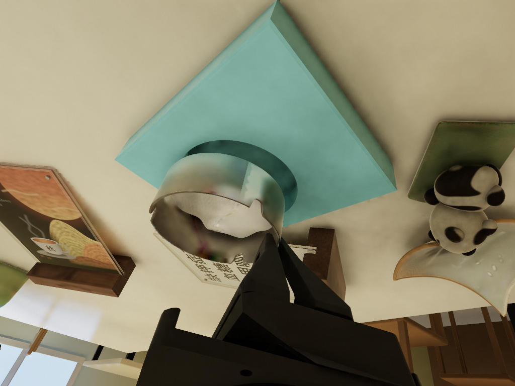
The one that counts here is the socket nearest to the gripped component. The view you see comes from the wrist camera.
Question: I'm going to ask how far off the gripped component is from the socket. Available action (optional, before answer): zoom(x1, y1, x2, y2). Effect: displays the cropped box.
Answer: zoom(140, 40, 370, 270)
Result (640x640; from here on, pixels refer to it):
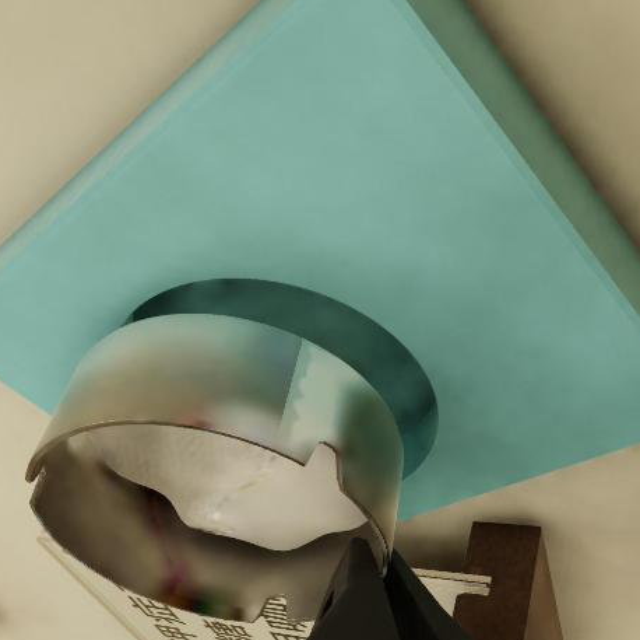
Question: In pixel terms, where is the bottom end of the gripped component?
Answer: [238, 433]
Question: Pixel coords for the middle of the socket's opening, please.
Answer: [272, 407]
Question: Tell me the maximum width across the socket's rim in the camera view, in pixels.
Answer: 335
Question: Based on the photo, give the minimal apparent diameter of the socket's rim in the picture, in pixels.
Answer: 212
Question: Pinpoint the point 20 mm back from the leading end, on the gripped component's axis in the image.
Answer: [218, 501]
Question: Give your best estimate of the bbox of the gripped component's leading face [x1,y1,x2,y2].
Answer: [77, 310, 403, 524]
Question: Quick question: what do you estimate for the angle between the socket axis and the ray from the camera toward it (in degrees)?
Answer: 51.2
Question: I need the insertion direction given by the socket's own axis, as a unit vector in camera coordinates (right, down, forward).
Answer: [0.17, -0.76, 0.62]
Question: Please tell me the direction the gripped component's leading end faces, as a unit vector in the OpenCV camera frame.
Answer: [0.17, -0.77, 0.62]
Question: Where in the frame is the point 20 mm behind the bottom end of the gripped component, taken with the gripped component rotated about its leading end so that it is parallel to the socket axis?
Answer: [217, 501]
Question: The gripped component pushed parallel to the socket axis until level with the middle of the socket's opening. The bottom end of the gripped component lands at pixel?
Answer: [248, 400]
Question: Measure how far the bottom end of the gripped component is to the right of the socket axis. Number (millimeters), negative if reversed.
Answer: -6.1
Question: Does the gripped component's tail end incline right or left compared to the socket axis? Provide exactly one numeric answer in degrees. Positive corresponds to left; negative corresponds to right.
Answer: -0.4
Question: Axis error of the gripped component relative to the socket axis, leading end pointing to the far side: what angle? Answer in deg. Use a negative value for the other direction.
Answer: -0.2
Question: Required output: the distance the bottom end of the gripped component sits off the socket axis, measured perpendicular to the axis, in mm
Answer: 6.1
